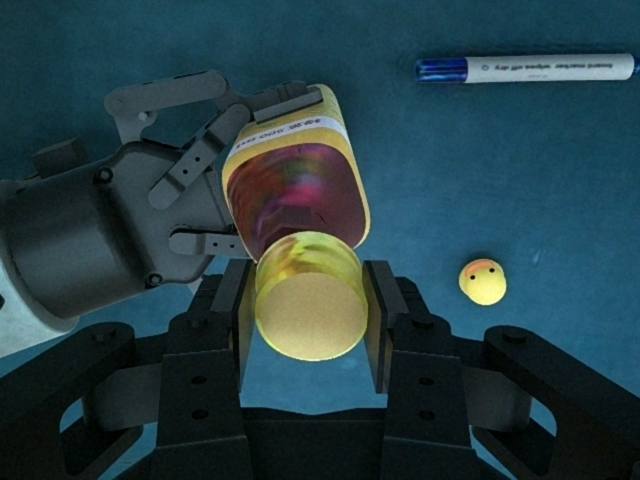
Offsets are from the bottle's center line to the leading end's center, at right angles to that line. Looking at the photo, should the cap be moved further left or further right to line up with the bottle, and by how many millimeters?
Further left, 6 mm

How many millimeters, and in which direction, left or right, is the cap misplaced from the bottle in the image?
6 mm, right

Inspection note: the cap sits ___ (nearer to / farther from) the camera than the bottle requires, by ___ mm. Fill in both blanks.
Nearer to, 7 mm
